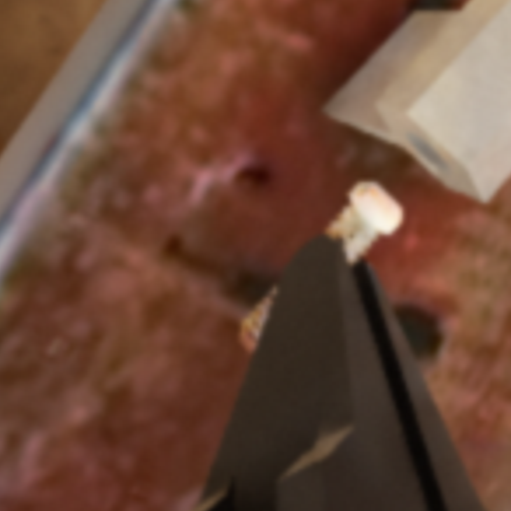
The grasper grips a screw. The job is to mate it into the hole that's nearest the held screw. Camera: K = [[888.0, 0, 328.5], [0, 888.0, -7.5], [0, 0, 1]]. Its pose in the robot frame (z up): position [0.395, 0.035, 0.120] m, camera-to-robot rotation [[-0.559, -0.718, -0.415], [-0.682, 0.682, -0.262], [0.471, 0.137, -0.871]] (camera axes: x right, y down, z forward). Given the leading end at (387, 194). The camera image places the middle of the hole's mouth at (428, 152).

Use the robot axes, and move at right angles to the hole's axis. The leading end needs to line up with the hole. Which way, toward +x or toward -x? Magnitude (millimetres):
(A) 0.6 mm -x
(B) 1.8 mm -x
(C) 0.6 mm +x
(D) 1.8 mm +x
B
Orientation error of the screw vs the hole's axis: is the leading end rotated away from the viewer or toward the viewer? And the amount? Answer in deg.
16 degrees toward
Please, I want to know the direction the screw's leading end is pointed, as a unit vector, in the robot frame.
[0.17, -0.96, 0.23]
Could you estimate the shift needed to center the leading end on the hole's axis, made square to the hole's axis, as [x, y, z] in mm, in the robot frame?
[-1.8, 0.0, -1.8]
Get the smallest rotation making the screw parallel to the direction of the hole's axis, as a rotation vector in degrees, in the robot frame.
[13, 0, -10]
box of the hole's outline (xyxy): [406, 131, 451, 173]
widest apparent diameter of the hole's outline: 60 px
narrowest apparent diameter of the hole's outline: 12 px
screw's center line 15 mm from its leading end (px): (300, 291)
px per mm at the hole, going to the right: 8.5
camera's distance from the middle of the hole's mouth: 10.9 cm
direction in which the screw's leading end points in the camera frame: [0.67, -0.75, -0.01]
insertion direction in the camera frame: [0.68, -0.68, 0.26]
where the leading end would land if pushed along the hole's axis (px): (429, 147)
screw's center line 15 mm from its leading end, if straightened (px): (296, 295)
